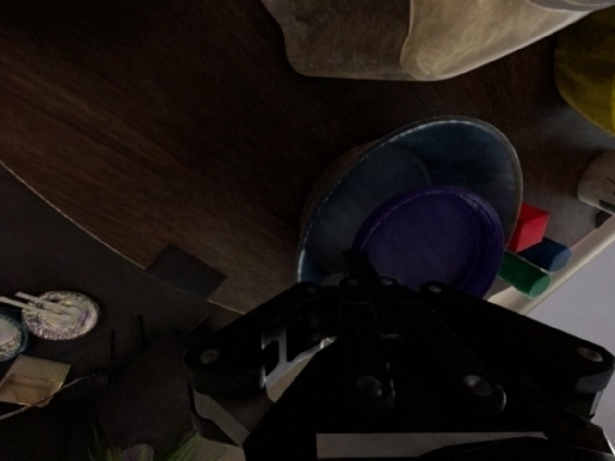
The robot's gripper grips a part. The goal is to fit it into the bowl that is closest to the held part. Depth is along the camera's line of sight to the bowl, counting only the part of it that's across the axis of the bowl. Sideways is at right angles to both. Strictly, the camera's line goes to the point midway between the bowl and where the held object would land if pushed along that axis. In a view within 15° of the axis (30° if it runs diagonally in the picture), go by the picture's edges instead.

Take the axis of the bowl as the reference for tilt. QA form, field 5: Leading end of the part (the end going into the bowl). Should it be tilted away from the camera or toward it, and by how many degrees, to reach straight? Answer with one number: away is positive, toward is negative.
-12°
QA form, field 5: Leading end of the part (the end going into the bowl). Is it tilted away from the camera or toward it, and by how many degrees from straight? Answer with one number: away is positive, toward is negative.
12°
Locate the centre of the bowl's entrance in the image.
(416, 253)
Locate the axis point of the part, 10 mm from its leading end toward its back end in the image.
(425, 264)
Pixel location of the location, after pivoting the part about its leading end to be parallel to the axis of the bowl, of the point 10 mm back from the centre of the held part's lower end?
(427, 266)
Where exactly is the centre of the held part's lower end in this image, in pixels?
(416, 257)
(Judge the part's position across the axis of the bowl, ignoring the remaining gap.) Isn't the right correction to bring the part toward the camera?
No
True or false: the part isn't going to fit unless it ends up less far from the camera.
False
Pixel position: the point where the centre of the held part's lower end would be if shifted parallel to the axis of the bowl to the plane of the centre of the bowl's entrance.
(404, 247)
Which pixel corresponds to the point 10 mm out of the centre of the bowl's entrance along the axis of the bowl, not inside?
(426, 261)
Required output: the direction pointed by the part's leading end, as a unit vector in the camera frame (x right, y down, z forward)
[-0.19, -0.34, 0.92]
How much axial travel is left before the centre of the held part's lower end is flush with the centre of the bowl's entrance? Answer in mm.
12 mm
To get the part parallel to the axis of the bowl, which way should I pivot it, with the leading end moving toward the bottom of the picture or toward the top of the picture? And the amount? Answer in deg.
0°
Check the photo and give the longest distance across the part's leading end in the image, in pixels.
149
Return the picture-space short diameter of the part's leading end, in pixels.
118
